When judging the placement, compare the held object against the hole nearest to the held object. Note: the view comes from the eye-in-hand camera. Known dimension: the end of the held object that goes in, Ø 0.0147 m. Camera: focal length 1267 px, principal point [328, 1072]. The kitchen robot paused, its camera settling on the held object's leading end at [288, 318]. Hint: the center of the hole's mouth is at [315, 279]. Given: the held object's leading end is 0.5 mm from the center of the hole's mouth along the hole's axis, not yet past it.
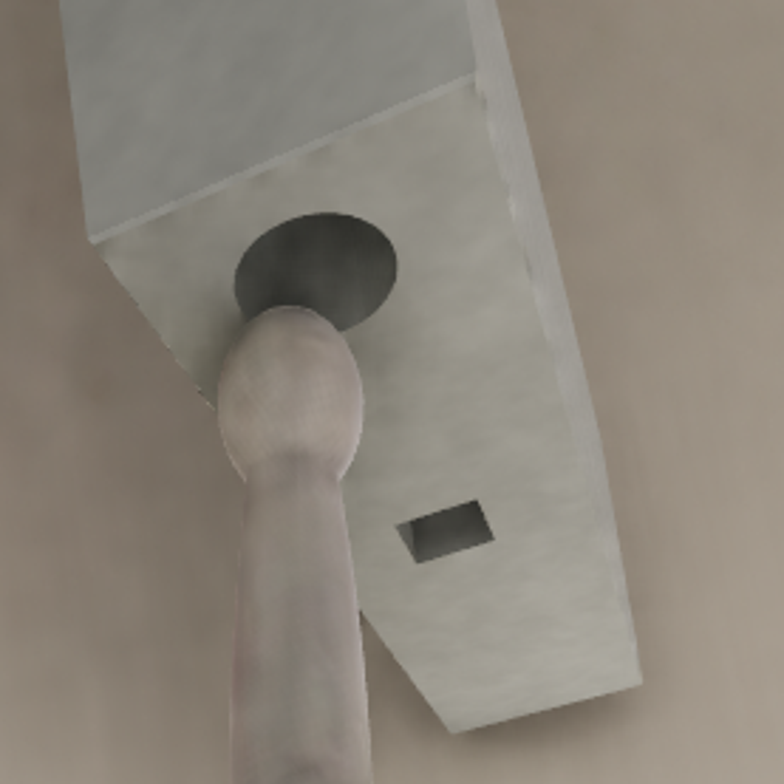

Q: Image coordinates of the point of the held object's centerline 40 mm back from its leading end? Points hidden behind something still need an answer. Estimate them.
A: [298, 699]
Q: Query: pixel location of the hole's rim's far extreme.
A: [322, 337]
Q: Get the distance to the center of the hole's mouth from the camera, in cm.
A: 14.8 cm
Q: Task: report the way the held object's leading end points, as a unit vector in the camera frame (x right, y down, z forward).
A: [-0.03, -1.00, 0.08]
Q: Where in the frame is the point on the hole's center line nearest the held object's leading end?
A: [316, 284]
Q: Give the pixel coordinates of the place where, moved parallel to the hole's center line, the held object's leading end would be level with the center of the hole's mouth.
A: [287, 313]
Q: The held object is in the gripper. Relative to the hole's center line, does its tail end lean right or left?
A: left
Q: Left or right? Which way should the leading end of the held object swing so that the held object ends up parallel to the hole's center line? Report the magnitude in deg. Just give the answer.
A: left, 6 degrees
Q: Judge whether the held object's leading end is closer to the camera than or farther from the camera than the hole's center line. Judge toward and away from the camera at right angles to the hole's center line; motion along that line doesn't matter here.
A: farther
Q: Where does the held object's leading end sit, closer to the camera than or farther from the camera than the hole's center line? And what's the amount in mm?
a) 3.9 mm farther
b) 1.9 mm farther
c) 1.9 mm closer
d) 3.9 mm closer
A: a
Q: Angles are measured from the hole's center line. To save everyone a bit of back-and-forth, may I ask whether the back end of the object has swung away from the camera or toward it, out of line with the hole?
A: Away
